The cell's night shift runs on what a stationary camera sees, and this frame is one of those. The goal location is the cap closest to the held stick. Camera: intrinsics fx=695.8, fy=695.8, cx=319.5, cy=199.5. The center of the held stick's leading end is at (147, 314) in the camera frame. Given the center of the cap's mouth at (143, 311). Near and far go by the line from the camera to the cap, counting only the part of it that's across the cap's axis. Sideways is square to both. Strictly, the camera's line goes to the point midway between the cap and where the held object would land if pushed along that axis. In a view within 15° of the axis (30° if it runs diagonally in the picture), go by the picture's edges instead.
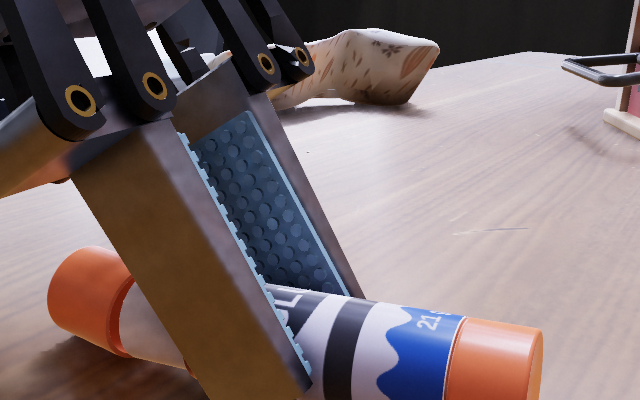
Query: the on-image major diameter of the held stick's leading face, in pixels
88
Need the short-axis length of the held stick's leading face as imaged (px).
52
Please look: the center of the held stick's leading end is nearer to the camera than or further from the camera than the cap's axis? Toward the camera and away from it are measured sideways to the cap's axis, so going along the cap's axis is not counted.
Nearer
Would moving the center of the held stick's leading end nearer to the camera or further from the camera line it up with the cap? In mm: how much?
4.5 mm further
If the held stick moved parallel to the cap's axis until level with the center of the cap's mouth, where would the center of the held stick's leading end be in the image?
(132, 308)
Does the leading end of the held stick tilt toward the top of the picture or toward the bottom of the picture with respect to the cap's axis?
Down
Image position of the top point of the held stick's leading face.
(160, 273)
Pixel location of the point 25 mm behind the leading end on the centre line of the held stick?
(228, 330)
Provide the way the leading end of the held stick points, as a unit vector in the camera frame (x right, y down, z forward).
[-0.91, -0.10, 0.41]
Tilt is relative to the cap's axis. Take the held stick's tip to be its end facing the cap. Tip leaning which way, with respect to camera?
Toward the camera.
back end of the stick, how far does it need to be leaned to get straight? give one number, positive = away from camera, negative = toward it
-3.7°
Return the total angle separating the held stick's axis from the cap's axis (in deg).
9.3
